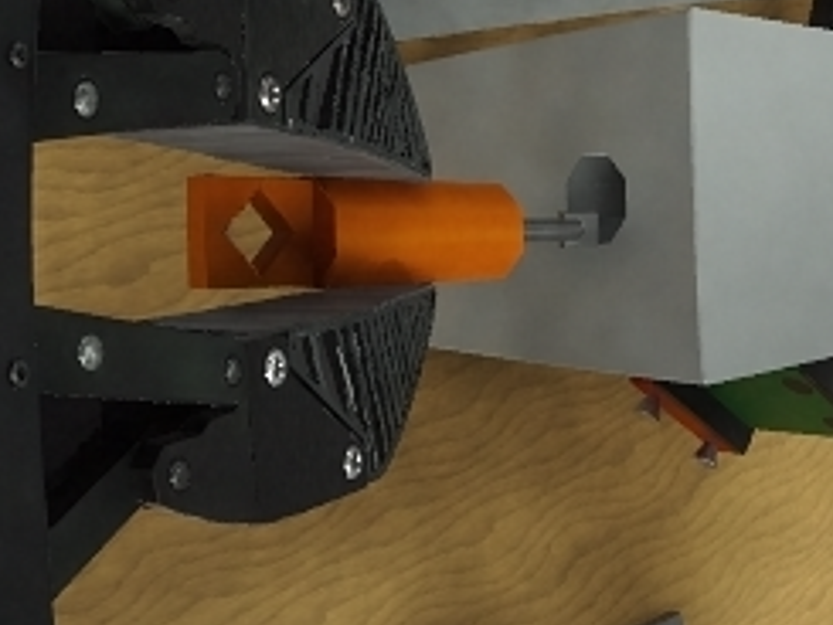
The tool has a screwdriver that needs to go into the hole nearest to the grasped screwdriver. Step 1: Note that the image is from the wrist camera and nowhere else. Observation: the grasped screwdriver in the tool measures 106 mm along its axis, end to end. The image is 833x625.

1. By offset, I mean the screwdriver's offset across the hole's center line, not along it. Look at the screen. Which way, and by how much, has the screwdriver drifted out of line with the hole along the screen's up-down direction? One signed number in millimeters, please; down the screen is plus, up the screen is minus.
+7.1 mm

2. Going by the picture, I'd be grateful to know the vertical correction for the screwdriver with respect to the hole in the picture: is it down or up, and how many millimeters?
Up, 7.1 mm

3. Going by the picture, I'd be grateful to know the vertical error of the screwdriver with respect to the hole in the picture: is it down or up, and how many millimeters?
Down, 7.1 mm

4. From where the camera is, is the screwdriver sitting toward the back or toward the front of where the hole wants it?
front

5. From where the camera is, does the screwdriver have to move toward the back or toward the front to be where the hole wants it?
back

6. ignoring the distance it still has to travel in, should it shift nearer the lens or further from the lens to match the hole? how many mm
further from the lens, 2.2 mm

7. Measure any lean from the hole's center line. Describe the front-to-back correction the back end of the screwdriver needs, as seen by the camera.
Leaning away from the camera

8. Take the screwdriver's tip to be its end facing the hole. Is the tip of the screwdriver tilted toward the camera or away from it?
away

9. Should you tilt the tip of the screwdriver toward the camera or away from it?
toward
